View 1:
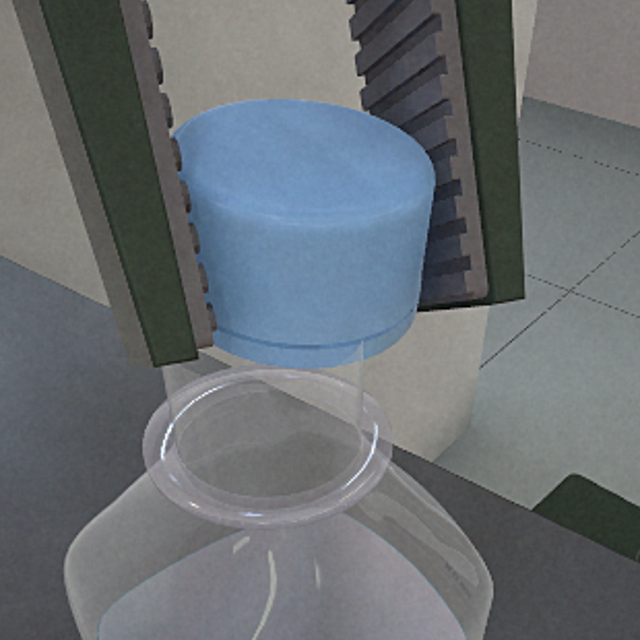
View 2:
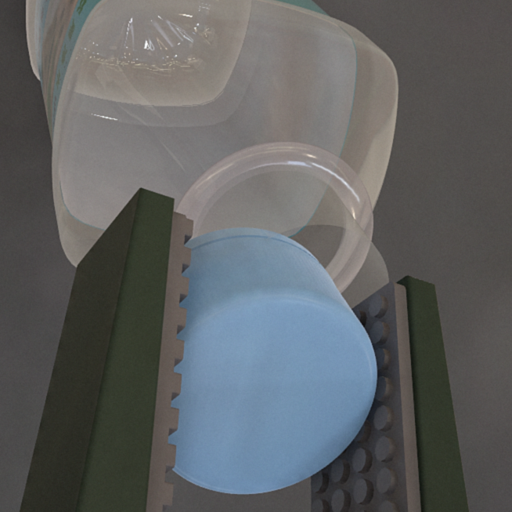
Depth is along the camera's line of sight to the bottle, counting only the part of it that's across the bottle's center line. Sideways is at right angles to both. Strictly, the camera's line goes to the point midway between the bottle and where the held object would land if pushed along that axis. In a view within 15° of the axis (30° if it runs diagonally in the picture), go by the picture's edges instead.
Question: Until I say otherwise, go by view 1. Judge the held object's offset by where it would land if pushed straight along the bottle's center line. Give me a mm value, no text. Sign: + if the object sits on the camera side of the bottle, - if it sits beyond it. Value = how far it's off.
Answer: -10
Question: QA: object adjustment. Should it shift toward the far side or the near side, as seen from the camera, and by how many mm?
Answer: Near side, 10 mm
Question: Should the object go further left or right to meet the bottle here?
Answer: left
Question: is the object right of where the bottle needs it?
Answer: yes
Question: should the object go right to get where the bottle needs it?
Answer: no
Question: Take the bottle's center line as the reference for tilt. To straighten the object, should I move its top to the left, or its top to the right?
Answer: Top to the left
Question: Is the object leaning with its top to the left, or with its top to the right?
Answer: Top to the right
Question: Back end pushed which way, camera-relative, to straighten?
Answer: Away from the camera.
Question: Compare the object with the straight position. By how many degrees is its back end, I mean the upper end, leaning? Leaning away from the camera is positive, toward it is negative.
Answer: -3°
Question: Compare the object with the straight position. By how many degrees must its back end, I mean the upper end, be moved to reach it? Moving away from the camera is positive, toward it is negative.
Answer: +3°
